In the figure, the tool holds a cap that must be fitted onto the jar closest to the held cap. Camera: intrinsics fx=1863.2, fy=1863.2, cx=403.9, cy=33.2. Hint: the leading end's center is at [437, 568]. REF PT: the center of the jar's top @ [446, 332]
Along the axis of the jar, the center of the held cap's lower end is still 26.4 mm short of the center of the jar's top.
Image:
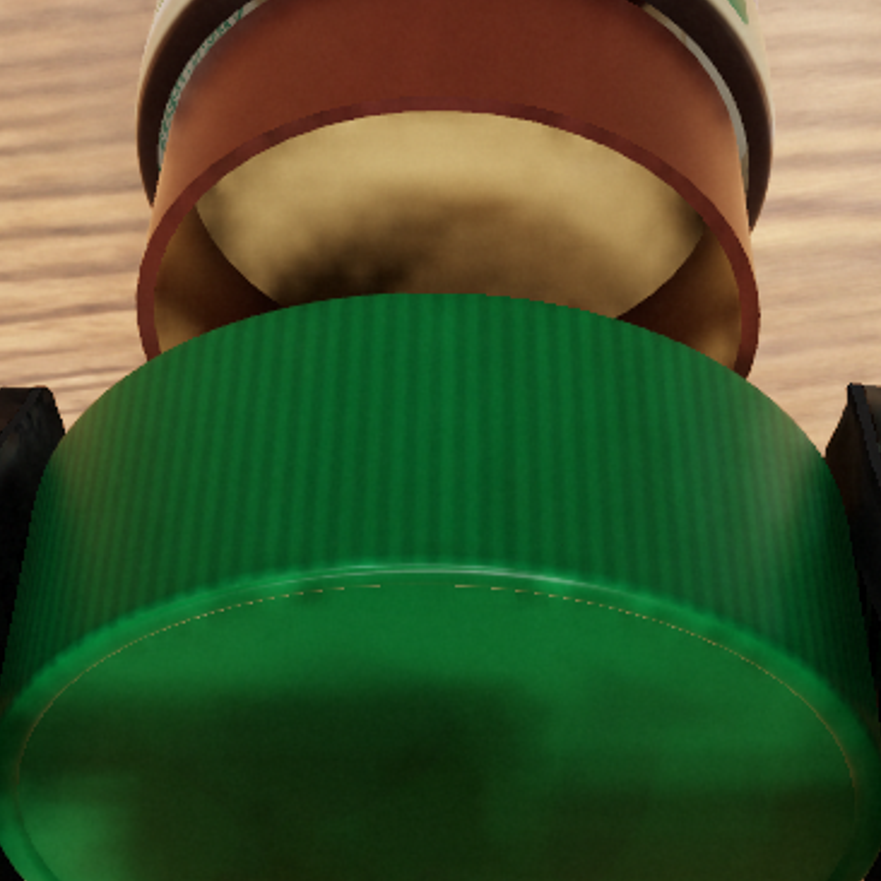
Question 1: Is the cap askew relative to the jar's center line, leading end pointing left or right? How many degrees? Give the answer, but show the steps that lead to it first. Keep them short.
Leading end at [437, 568]
20 mm back along its center line: [434, 794]
If it were straight, that would be at [429, 792]
The difference has a component of 4.7 px right
At about 13.26 px/mm, that's 4.7 / 13.26 = 0.4 mm
Its rear end leans asin(0.4 / 20) = 1° that way, so its leading end points left
So: left, 1 deg

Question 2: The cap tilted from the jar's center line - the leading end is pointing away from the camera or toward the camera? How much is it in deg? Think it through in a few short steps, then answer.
If it were straight, the cap would be seen about 55° from end-on
It's seen about 55° from end-on
Its rear end leans 55 - 55 = 0°
So: 0 deg
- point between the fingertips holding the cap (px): [438, 438]
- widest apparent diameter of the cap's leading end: 817 px
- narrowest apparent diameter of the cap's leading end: 485 px
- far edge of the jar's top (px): [438, 525]
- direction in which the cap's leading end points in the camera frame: [0.03, -0.63, 0.77]
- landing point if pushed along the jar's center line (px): [446, 332]
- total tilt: 1 deg
